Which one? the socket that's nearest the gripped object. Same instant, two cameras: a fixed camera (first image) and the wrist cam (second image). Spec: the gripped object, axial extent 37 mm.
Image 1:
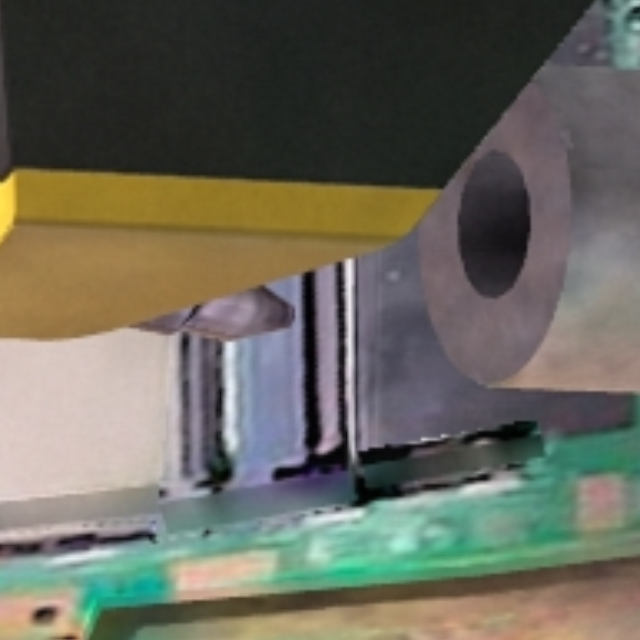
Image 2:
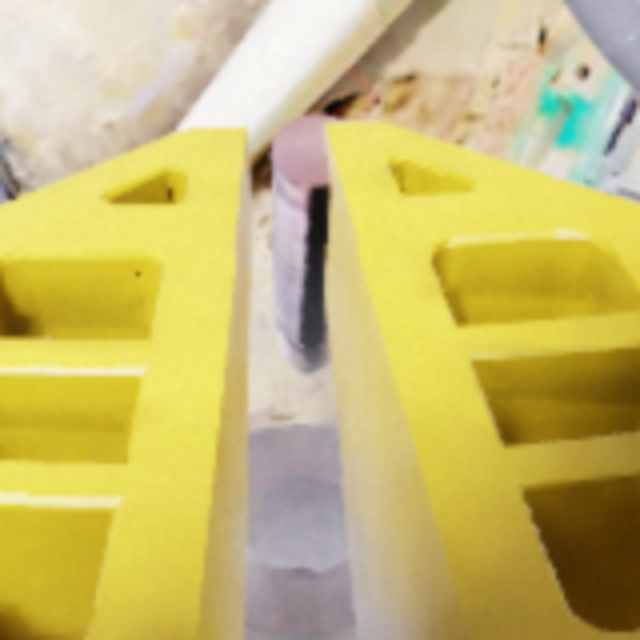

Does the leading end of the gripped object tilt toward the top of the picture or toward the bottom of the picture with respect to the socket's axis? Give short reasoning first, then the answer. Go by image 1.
Leading end at [288, 316]
10 mm back along its center line: [183, 295]
If it were straight, that would be at [174, 311]
The difference has a component of 16.3 px toward the top of the picture
At about 12.83 px/mm, that's 16.3 / 12.83 = 1.3 mm
Its back end leans asin(1.3 / 10) = 7° that way, so its leading end points toward the bottom of the picture
Final answer: down

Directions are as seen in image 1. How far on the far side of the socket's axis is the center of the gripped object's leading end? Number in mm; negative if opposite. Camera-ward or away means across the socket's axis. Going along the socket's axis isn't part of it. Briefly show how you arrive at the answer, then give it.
Image 1: leading end at [288, 316], socket at [493, 224]
Image 2: leading end at [308, 367], socket at [303, 523]
Let g be the gap along the axis, d the offset away from image 1's camera, and s the offset downward in image 1
s ≈ 7.9 mm
In image 1 it looks 15.8 mm out along the axis: 0.88 g + 0.48 d = 15.8
In image 2 it looks -1.0 mm across the axis (right is positive): 0.79 d - 0.61 s = -1.0
Solving: g = 15.3 mm, d = 4.8 mm
Final answer: +4.8

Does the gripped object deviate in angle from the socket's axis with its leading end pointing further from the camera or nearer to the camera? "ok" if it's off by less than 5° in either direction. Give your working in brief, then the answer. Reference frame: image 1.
If it were straight, the gripped object would be seen about 63° from end-on
It's seen about 56° from end-on
Its back end leans 63 - 56 = 7° nearer to the camera, so its leading end points further from the camera
Final answer: further
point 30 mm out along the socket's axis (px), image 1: [152, 208]
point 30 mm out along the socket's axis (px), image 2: [320, 355]
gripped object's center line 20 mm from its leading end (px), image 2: [312, 264]
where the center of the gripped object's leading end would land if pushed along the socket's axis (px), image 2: [301, 449]
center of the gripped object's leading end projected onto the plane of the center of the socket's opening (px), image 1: [460, 323]

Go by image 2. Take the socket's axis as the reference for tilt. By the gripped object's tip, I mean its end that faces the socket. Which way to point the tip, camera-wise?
Toward the camera.

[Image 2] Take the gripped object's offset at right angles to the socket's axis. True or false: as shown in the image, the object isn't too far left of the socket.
False

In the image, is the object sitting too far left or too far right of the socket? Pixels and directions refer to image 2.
Left

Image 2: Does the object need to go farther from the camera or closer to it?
Closer to the camera, by 9.2 mm.
